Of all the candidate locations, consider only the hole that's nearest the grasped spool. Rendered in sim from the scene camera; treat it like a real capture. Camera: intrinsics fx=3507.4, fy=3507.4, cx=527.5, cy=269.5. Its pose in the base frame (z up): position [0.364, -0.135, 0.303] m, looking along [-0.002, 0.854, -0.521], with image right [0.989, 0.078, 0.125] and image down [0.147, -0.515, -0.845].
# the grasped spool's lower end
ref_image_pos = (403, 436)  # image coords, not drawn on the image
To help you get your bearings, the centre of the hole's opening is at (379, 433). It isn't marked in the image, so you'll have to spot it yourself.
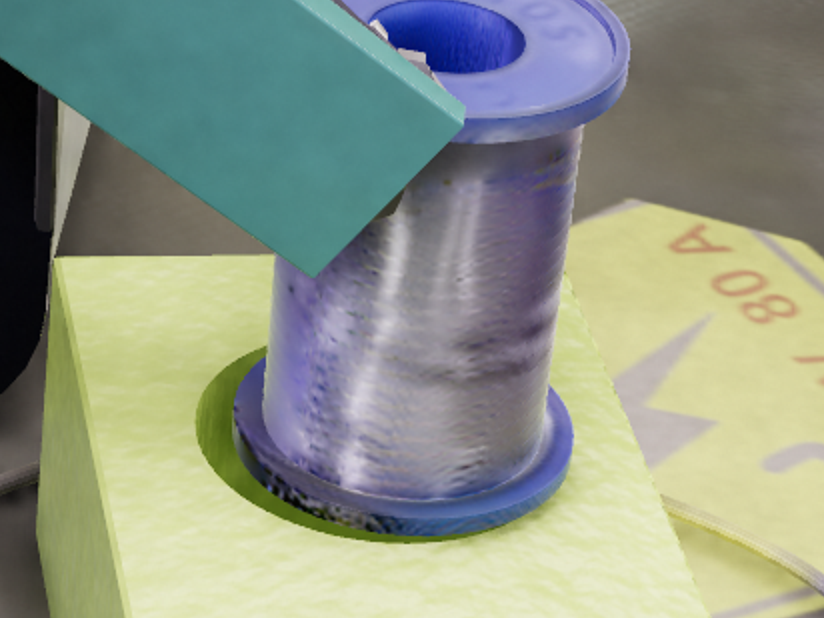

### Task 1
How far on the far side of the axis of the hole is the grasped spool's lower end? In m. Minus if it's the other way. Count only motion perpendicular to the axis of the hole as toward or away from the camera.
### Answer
-0.0018
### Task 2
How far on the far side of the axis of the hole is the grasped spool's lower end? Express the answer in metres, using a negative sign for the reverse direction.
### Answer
-0.0018
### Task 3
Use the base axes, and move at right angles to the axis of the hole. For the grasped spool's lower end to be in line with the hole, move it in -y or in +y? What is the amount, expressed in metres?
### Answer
+y, 0.0017 m
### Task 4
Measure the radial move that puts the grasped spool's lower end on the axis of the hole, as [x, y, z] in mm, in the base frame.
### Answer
[-2.9, 1.7, 0.0]
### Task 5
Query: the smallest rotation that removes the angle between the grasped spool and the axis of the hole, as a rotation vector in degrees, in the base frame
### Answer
[0, 2, 0]
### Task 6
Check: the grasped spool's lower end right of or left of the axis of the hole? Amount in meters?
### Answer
right, 0.0028 m
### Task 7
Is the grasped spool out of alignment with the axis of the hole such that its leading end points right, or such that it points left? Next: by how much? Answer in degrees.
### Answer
right, 2°
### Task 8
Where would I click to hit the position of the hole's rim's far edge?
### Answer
(392, 334)
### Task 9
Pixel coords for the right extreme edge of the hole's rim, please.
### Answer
(562, 456)
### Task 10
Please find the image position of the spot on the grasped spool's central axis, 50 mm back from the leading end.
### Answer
(439, 53)
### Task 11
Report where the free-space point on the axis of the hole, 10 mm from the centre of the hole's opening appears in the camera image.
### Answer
(388, 362)
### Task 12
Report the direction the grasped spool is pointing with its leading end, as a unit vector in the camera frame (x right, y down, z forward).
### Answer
[-0.10, 0.85, 0.51]
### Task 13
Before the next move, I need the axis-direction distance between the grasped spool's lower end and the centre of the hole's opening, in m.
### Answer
0.0013 m
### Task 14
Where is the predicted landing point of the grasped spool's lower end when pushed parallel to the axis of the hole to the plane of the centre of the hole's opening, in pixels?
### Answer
(402, 445)
